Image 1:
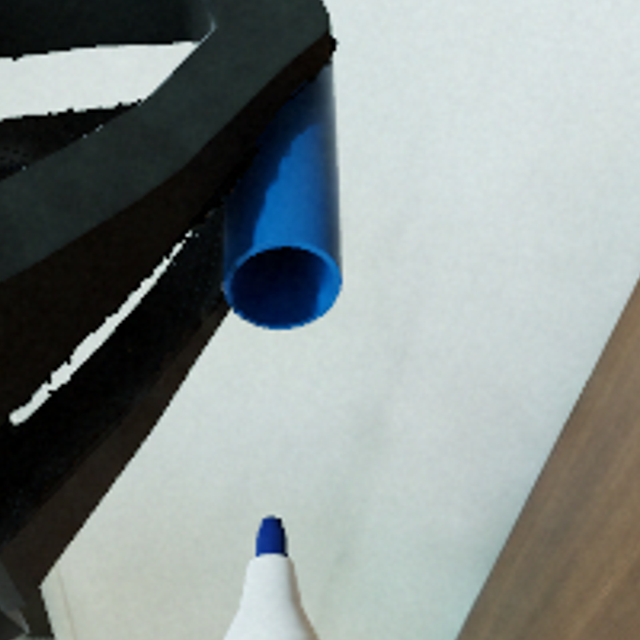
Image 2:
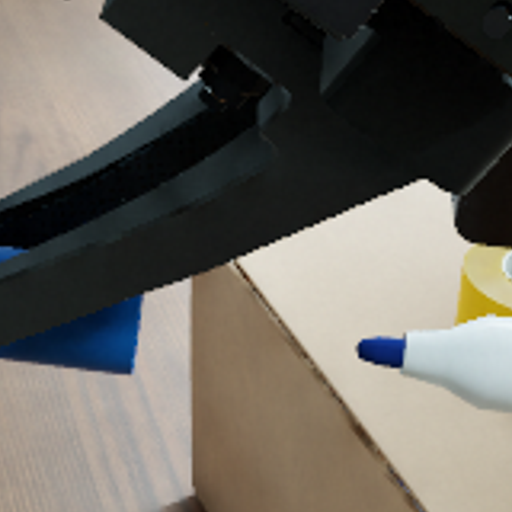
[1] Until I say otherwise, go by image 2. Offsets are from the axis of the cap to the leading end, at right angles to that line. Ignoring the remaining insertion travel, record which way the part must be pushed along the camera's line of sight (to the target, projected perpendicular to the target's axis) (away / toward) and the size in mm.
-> Away, 3.6 mm
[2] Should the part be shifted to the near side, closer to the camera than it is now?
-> No
